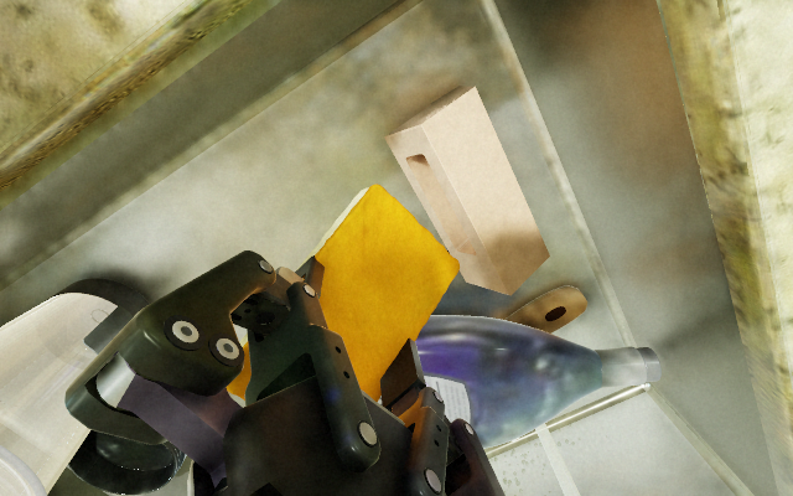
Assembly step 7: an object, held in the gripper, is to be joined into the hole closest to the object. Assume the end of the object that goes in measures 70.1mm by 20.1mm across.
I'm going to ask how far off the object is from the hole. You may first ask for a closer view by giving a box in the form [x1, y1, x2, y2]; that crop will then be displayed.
[210, 70, 540, 400]
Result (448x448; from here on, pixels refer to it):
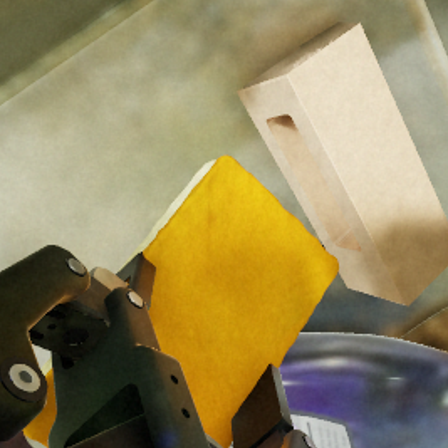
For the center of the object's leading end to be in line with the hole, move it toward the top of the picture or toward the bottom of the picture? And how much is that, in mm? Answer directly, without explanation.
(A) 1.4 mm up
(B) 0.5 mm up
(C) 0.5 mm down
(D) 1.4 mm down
D
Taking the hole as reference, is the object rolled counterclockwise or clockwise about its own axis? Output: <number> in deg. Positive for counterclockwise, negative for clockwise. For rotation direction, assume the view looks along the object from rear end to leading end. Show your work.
Across its leading end, its midline runs from (222, 154) to (328, 262)
Matched to the hole, that would run from (225, 153) to (325, 261)
So it's rolled about 5° counterclockwise
Answer: 5
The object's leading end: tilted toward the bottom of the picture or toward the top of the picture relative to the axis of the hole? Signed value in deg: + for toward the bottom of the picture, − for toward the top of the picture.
-14
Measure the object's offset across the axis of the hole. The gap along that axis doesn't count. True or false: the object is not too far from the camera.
True
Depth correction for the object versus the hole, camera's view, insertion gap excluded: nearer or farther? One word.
farther
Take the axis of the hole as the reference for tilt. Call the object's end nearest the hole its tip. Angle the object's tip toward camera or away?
toward
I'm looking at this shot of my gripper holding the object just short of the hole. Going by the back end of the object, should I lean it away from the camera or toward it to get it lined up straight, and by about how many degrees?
Away from the camera, 2°
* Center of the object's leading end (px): (278, 211)
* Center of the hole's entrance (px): (314, 186)
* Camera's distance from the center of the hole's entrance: 22.8 cm
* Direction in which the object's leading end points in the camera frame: [0.55, -0.77, 0.33]
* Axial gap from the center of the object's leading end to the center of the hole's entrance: 25.6 mm
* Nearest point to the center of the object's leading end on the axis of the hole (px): (273, 220)
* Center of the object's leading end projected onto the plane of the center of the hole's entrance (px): (321, 176)
